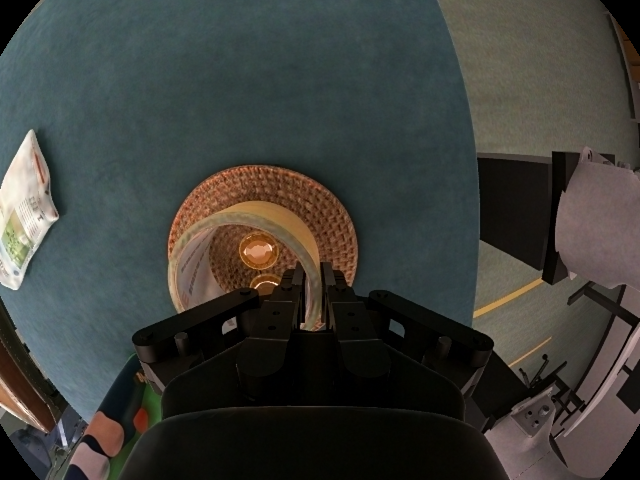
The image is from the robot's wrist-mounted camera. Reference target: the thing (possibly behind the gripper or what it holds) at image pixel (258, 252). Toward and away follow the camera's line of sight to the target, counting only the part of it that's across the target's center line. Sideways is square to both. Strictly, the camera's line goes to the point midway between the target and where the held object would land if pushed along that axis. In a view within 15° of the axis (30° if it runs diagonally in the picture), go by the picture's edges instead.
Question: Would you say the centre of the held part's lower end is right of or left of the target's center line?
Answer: Right
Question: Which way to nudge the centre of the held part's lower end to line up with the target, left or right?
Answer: Left
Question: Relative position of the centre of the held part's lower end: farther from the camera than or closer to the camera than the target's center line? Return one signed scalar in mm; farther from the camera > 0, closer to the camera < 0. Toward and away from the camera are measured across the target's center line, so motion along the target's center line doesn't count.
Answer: 5.3
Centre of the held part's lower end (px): (258, 262)
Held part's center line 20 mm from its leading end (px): (252, 272)
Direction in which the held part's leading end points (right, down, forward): [-0.03, -0.26, 0.97]
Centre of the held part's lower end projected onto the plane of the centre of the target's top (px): (258, 259)
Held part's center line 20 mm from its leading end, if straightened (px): (254, 273)
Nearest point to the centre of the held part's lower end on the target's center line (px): (257, 254)
